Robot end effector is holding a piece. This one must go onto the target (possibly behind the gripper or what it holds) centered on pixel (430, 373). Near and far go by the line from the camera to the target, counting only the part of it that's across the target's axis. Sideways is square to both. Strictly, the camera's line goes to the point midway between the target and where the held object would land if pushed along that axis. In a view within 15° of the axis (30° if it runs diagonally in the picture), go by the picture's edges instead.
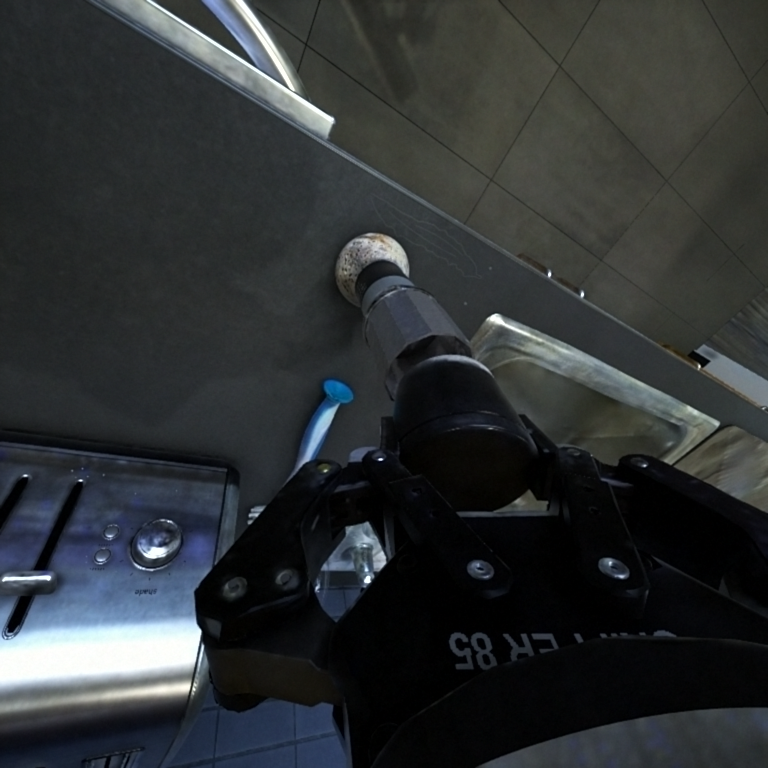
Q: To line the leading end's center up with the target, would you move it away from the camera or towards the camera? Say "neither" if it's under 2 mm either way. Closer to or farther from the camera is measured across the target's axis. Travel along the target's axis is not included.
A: towards
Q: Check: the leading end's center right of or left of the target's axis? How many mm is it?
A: right, 1.0 mm
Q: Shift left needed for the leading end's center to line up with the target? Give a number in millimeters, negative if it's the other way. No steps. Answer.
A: 1.0
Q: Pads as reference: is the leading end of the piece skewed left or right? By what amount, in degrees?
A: 0°
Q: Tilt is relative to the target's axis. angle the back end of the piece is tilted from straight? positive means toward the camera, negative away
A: +6°
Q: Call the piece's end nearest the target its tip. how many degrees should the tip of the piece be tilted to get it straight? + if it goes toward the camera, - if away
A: +6°
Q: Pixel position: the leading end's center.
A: [444, 394]
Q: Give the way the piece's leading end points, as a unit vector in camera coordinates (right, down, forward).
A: [0.00, -0.63, 0.78]
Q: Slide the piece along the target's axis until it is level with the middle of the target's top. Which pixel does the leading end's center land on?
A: [438, 384]
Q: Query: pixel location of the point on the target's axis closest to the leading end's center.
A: [436, 384]
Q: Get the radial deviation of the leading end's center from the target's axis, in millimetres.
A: 9.5 mm
